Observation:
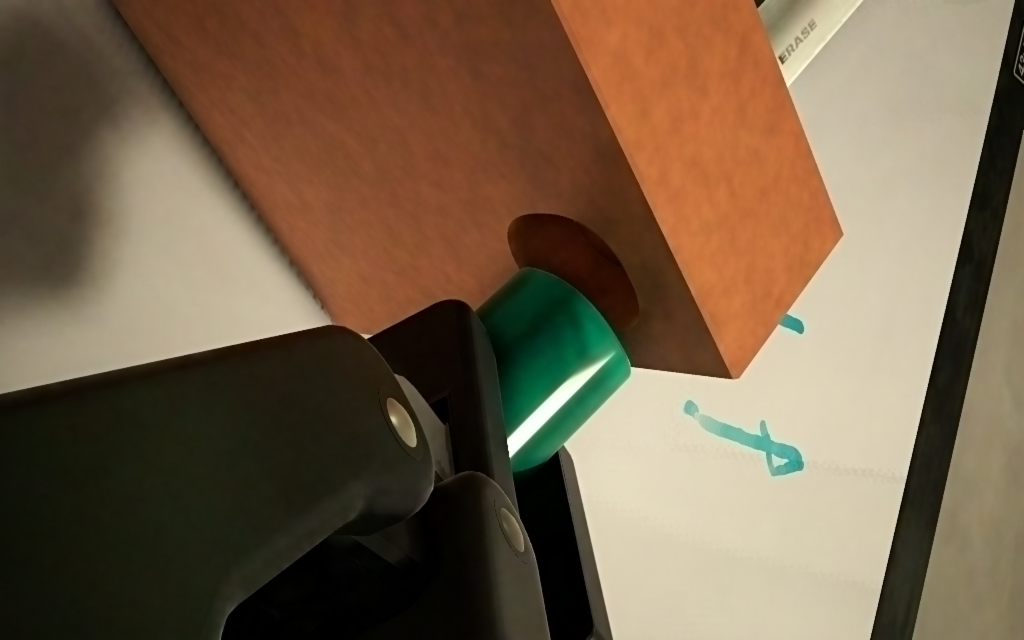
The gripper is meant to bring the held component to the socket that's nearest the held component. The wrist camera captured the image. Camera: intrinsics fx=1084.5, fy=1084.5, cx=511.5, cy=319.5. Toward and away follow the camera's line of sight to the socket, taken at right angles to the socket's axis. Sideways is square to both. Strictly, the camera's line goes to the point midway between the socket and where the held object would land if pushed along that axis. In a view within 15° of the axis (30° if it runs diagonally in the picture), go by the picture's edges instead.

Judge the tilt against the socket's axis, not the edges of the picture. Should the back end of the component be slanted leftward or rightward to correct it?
It should be slanted rightward.
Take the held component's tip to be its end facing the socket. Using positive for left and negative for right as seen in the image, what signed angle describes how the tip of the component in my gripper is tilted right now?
-5°
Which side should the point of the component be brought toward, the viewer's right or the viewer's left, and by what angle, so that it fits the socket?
The viewer's left, 5°
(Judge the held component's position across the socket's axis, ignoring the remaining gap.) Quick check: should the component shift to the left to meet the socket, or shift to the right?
It should shift to the left.
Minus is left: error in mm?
4.4 mm
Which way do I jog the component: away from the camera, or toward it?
toward
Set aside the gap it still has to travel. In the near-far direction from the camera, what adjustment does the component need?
Move it nearer the camera.
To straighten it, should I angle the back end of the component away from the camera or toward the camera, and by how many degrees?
Toward the camera, 13 degrees
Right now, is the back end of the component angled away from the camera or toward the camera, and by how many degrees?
Away from the camera, 13 degrees
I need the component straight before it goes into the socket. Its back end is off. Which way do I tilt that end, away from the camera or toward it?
Toward the camera.
